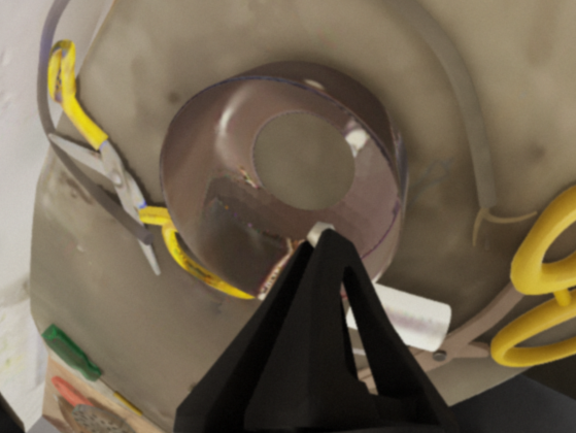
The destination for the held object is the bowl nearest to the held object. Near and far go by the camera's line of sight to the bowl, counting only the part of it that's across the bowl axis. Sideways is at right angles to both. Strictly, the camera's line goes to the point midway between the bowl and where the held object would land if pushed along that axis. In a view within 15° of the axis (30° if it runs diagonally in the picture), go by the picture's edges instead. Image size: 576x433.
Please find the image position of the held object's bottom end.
(324, 232)
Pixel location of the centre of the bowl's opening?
(267, 209)
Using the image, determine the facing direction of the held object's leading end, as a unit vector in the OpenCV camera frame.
[0.34, -0.36, 0.87]
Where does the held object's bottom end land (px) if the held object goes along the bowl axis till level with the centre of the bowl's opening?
(326, 229)
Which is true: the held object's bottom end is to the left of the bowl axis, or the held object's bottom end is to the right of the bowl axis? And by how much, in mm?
Right, 23.2 mm
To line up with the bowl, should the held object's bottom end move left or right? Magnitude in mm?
Left, 23.2 mm
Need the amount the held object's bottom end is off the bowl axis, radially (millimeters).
24.3 mm
